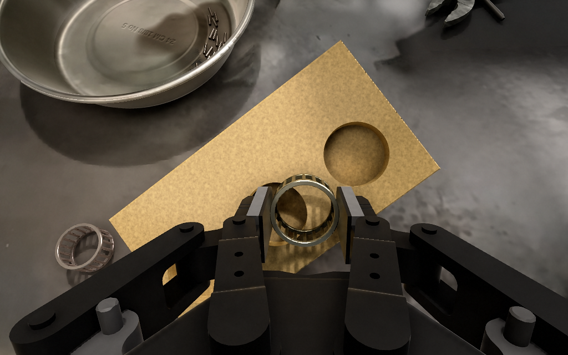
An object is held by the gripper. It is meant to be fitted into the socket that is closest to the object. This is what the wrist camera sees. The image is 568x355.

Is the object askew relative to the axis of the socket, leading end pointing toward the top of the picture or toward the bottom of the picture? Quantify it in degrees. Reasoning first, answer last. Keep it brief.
Leading end at [304, 204]
10 mm back along its center line: [304, 209]
If it were straight, that would be at [303, 205]
The difference has a component of 3.7 px toward the bottom of the picture
At about 1.99 px/mm, that's 3.7 / 1.99 = 1.9 mm
Its rear end leans asin(1.9 / 10) = 11° that way, so its leading end points toward the top of the picture
Final answer: up, 11 degrees
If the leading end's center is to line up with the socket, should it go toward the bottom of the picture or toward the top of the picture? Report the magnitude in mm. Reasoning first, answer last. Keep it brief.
Leading end at [304, 204], socket at [275, 214]
Gap along the axis ≈ 3.8 mm
Pushed straight in, it lands at [304, 203]
Its miss has a component of 11.0 px toward the top of the picture
Scale that way ≈ 1.82 px/mm
Offset = 11.0 / 1.82 = 6.0 mm
Final answer: down, 6.0 mm
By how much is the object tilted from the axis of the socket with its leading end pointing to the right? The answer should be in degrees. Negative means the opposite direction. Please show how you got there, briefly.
Leading end at [304, 204]
10 mm back along its center line: [304, 209]
If it were straight, that would be at [303, 205]
The difference has a component of 0.4 px to the right
At about 1.99 px/mm, that's 0.4 / 1.99 = 0.2 mm
Its rear end leans asin(0.2 / 10) = 1° that way, so its leading end points to the left
Final answer: -1
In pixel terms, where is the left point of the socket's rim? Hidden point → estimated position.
[243, 213]
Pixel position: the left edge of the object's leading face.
[272, 204]
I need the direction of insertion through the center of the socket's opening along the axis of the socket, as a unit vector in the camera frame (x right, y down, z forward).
[0.08, 0.00, 1.00]
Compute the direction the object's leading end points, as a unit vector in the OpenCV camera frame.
[0.06, -0.19, 0.98]
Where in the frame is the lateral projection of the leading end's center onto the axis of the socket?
[274, 215]
